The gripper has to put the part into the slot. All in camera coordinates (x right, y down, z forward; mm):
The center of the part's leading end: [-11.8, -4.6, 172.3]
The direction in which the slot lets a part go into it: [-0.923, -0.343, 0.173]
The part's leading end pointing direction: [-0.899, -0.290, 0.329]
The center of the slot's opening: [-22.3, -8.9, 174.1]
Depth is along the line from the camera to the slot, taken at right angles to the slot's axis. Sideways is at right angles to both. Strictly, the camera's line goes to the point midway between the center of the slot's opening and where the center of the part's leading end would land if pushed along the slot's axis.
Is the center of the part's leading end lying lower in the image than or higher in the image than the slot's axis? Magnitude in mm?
Lower, 0.4 mm

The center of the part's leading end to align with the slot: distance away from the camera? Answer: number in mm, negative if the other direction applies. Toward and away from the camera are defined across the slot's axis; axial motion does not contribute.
-0.2

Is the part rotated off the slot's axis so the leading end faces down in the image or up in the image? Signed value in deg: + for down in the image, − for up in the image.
+2

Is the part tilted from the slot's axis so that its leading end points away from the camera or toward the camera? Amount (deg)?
Away, 9°
